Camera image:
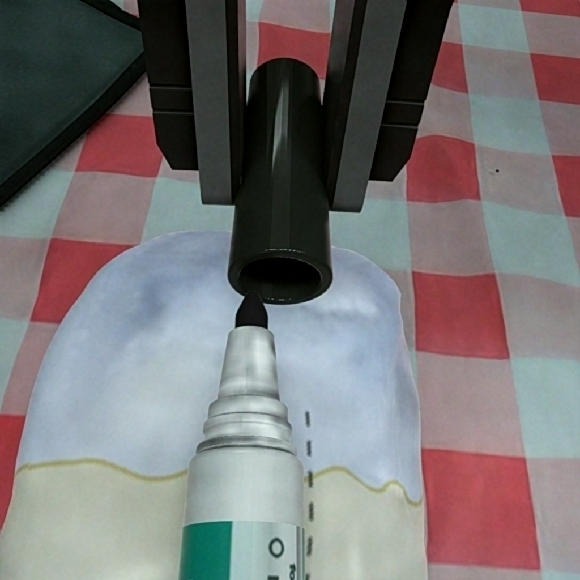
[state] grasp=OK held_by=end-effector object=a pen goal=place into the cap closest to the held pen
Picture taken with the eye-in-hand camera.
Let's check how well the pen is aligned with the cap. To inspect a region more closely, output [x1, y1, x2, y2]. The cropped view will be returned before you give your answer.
[150, 190, 430, 470]
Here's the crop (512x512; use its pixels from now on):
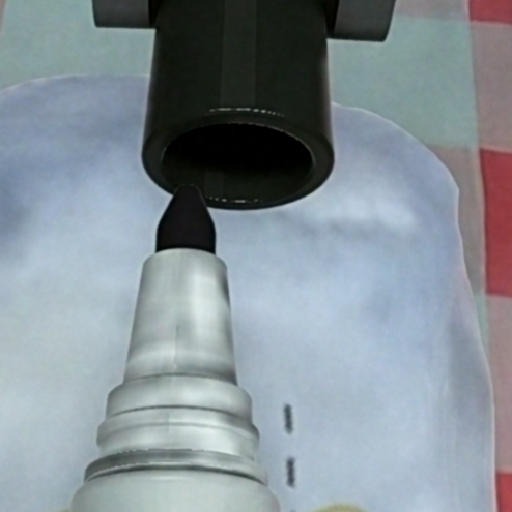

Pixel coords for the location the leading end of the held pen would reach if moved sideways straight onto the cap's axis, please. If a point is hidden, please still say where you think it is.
(237, 167)

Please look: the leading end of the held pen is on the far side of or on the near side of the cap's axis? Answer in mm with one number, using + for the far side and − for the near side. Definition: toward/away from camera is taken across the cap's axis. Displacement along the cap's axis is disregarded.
3.7

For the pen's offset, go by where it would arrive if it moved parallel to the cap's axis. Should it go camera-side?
Yes.

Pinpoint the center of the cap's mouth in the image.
(237, 165)

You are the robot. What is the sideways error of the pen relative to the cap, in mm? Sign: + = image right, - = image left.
-4.2 mm

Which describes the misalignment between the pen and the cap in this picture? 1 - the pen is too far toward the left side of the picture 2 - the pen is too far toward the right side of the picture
1

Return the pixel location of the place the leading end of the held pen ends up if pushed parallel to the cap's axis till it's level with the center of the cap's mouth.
(188, 185)

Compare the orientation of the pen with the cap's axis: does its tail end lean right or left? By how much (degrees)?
Right, 1°

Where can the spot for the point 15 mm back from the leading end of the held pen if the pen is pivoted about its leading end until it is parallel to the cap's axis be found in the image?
(179, 349)

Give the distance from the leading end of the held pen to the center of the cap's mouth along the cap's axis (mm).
0.2 mm

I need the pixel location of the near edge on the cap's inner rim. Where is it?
(241, 124)

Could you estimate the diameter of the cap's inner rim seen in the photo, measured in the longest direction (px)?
151 px

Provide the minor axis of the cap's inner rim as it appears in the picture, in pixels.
77 px

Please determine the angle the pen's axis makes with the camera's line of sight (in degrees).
61°

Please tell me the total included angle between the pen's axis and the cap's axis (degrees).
1°
